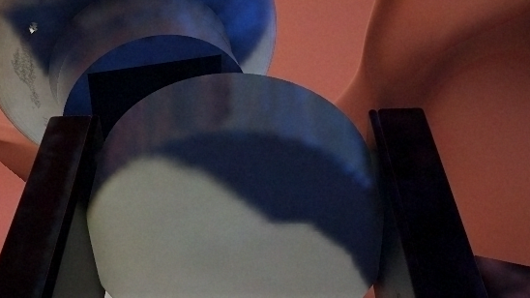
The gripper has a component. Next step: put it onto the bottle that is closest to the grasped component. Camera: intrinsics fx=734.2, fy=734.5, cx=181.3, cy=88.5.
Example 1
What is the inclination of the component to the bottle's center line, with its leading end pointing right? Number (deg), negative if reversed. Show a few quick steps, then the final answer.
Leading end at (233, 188)
10 mm back along its center line: (233, 239)
If it were straight, that would be at (254, 237)
The difference has a component of 20.6 px left
At about 7.57 px/mm, that's 20.6 / 7.57 = 2.7 mm
Its tail end leans asin(2.7 / 10) = 16° that way, so its leading end points right
Final answer: 16
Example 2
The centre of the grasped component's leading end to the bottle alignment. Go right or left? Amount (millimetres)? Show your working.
Leading end at (233, 188), bottle at (159, 119)
Gap along the axis ≈ 18.4 mm
Pushed straight on, it lands at (201, 115)
Its miss has a component of 41.1 px right
Scale that way ≈ 6.15 px/mm
Offset = 41.1 / 6.15 = 6.7 mm
Final answer: left, 6.7 mm
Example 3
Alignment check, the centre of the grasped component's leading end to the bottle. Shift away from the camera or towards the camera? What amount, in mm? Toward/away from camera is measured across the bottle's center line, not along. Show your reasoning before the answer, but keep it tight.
Leading end at (233, 188), bottle at (159, 119)
Gap along the axis ≈ 18.4 mm
Pushed straight on, it lands at (201, 115)
Its miss has a component of 12.3 px away from the camera
Scale that way ≈ 4.89 px/mm
Offset = 12.3 / 4.89 = 2.5 mm
Final answer: towards, 2.5 mm
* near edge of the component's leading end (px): (195, 76)
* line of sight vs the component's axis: 42°
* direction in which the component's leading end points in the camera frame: [0.06, -0.56, 0.82]
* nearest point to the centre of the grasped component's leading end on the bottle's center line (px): (185, 193)
